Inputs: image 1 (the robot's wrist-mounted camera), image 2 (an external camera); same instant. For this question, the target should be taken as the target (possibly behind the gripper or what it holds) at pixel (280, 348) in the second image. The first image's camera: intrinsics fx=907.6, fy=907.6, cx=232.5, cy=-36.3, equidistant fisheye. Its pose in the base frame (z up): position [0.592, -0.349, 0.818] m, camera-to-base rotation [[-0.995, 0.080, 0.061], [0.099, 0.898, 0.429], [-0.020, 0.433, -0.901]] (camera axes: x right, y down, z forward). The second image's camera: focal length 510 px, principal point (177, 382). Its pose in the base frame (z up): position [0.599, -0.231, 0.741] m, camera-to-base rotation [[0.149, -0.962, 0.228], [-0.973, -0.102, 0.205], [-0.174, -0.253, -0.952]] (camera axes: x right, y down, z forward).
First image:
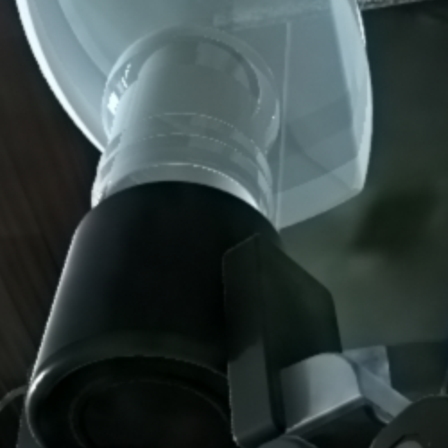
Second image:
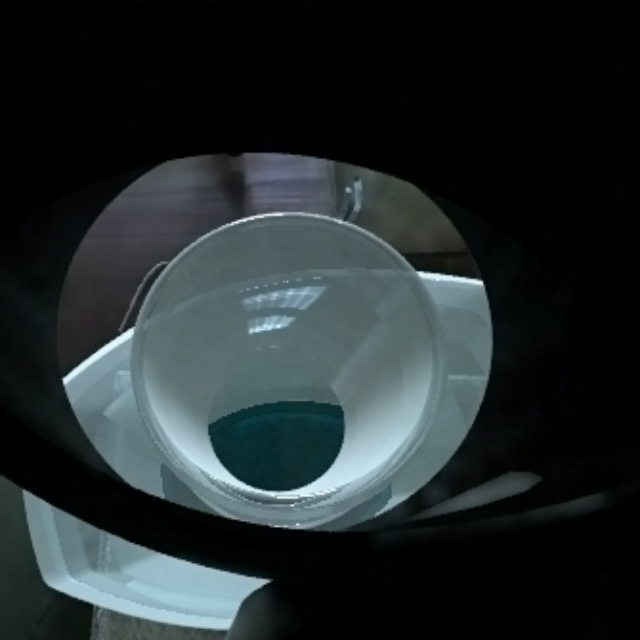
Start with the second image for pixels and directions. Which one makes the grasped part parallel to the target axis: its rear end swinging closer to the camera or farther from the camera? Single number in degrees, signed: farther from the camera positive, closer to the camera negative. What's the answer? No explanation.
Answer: -0.6
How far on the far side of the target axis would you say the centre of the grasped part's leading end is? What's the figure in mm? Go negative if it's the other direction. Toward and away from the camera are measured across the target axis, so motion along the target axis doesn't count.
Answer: 0
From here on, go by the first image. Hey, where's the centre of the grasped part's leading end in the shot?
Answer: (178, 267)
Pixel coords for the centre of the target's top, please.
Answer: (180, 228)
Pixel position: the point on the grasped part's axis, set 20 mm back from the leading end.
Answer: (168, 342)
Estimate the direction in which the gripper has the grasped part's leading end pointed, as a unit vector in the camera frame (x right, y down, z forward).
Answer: [0.04, -0.37, 0.93]
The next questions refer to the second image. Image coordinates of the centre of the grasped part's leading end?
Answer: (263, 316)
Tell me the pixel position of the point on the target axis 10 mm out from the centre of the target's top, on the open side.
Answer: (282, 314)
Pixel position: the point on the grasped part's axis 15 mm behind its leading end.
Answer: (277, 227)
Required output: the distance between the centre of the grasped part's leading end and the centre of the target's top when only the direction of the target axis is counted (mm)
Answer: 9
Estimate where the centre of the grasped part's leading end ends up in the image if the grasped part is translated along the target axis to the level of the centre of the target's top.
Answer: (264, 348)
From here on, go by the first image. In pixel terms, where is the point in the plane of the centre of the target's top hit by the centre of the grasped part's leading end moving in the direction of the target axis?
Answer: (182, 234)
